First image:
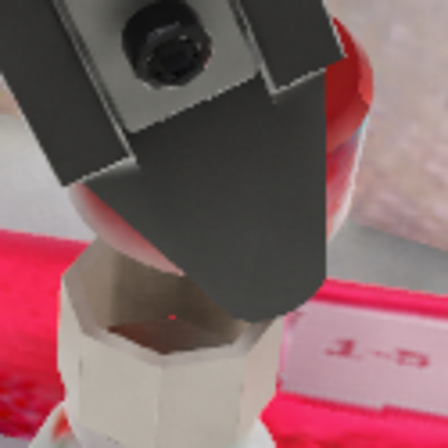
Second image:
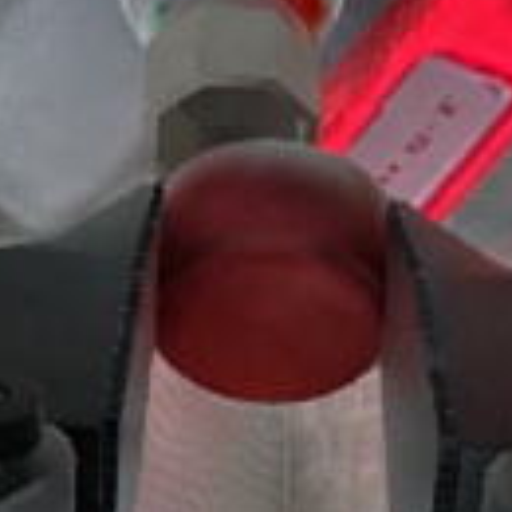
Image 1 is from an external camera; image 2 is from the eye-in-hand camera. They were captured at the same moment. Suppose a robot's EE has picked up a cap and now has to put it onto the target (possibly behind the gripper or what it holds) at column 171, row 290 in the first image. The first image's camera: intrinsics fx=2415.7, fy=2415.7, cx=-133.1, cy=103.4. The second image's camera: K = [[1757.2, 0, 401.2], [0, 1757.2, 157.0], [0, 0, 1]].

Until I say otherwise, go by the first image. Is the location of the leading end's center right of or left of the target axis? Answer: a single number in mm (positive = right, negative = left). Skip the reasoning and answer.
2
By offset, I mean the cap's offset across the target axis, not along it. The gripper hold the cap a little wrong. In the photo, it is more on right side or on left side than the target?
Right side
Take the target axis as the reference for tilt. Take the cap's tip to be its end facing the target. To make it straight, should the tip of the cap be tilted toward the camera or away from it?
The tip should be tilted 4.0° toward the camera.
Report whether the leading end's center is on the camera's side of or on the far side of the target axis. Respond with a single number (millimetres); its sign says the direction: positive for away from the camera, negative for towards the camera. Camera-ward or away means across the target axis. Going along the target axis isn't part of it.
6
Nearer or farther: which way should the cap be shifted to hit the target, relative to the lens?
Nearer
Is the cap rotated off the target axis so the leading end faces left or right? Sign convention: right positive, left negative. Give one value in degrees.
-1.8
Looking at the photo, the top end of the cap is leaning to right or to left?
right
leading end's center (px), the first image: [205, 179]
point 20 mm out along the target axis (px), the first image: [188, 93]
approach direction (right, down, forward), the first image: [0.02, 0.78, 0.62]
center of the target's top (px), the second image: [229, 141]
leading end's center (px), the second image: [275, 225]
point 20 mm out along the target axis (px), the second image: [228, 298]
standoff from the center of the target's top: 7 mm
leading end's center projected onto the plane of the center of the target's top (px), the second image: [274, 171]
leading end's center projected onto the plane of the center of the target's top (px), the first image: [199, 247]
